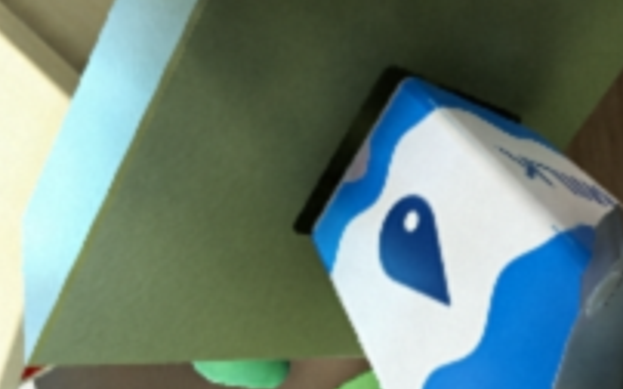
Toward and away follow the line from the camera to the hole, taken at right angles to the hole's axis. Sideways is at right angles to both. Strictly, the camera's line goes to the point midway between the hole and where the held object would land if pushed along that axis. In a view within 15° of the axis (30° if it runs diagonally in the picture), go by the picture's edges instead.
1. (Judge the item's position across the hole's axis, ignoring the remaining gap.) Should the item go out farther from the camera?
No
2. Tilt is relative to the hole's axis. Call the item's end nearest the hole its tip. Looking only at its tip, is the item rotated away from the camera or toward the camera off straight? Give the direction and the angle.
Away from the camera, 5°
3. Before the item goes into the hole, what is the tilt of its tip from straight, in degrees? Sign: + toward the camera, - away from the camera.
-5°
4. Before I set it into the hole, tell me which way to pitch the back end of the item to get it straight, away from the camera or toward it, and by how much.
Away from the camera by 5°
